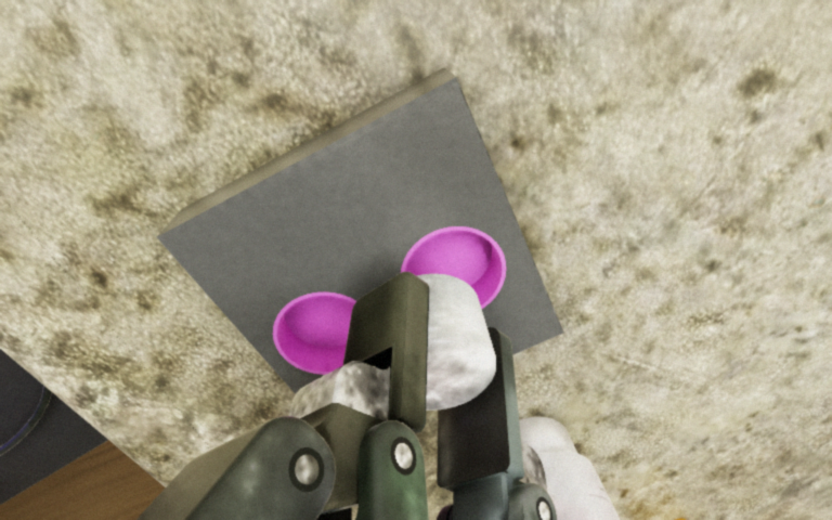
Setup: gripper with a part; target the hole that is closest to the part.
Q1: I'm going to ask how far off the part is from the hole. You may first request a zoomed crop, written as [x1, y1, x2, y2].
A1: [280, 170, 530, 420]
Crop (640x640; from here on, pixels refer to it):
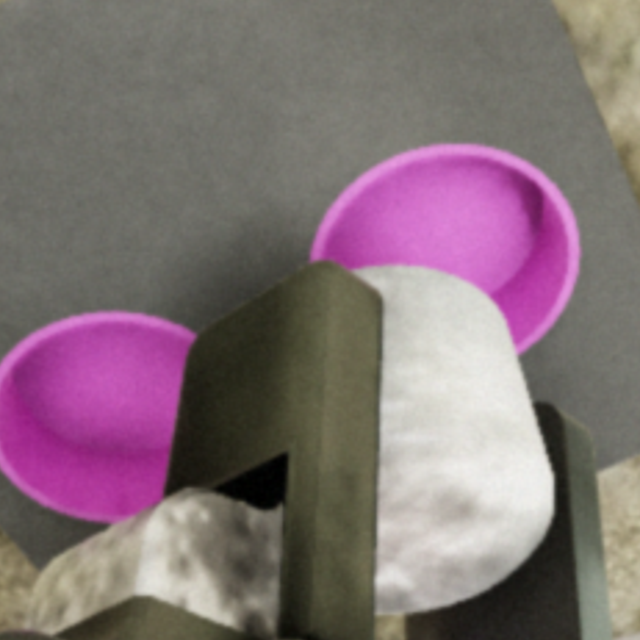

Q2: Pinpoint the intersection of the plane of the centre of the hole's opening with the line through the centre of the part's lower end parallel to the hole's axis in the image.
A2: (360, 271)

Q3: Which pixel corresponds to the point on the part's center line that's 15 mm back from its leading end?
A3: (399, 476)

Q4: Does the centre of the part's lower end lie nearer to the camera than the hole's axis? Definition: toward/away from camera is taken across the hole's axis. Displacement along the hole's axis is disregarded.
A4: yes

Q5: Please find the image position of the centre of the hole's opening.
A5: (445, 268)

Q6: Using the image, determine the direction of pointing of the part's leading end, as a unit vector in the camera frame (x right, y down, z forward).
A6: [-0.11, -0.63, 0.77]

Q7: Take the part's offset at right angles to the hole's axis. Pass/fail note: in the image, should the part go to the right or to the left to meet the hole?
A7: To the right

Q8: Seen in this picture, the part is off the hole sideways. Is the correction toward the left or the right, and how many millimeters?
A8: Toward the right, 10.1 mm

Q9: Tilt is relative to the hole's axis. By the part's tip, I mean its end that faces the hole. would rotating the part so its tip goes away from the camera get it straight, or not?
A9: yes

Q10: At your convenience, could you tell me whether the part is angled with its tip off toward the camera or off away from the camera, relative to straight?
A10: Toward

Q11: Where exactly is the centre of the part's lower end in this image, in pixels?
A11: (379, 366)
